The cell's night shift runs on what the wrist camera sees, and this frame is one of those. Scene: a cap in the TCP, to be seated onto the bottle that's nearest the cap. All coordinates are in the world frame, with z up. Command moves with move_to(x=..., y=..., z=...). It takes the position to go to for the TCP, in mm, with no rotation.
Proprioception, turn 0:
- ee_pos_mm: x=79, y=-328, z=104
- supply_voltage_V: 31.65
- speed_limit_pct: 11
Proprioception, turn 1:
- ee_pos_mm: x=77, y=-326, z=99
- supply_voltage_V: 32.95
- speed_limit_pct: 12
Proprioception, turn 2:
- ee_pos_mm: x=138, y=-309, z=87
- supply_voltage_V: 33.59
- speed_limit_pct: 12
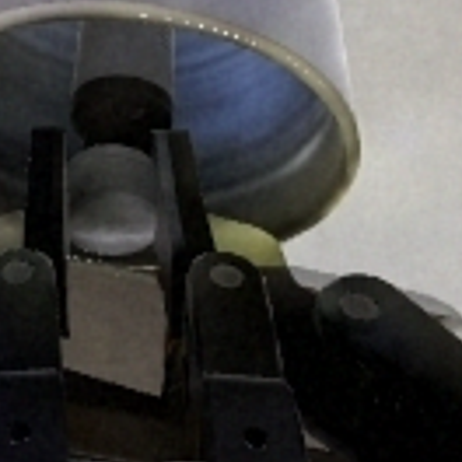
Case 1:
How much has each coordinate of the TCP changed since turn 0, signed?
x=59, y=19, z=-17
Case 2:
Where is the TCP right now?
x=138, y=-309, z=87
